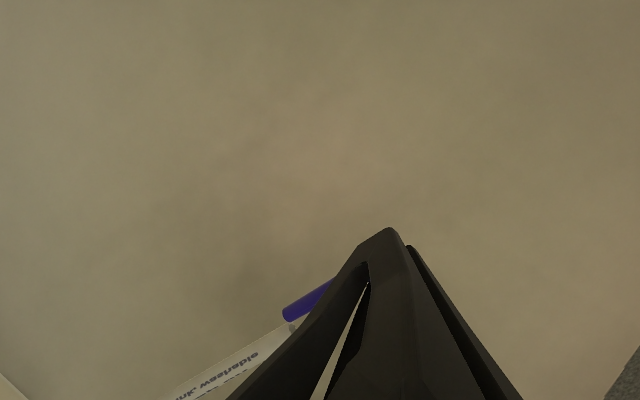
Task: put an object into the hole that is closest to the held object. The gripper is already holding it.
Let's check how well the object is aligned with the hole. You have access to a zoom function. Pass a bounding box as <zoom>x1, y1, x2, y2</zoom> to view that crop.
<zoom>230, 260, 350, 380</zoom>
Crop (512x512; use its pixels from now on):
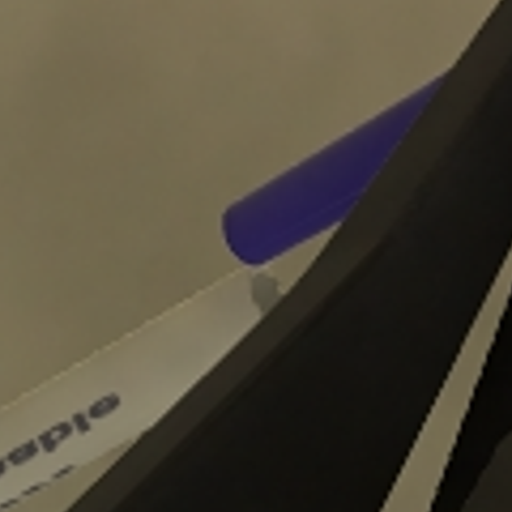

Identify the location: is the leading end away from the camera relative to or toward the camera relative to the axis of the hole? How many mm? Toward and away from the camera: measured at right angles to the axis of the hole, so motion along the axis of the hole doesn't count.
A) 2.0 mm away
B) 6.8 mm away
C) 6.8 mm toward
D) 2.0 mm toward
C

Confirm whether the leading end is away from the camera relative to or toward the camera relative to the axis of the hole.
Toward

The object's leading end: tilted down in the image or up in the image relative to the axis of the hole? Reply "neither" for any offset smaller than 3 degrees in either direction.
neither

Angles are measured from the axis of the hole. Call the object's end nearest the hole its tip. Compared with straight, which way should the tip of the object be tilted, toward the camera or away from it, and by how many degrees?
Toward the camera, 26°

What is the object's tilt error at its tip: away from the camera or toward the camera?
The tip is off by 26° away from the camera.
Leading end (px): [249, 232]
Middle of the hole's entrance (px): [271, 303]
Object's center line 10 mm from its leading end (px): [321, 190]
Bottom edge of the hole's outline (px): [289, 338]
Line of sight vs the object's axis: 44 degrees
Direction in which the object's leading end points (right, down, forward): [-0.66, 0.52, 0.55]
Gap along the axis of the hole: 3.8 mm
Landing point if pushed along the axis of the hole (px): [214, 252]
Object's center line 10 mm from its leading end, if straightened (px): [344, 176]
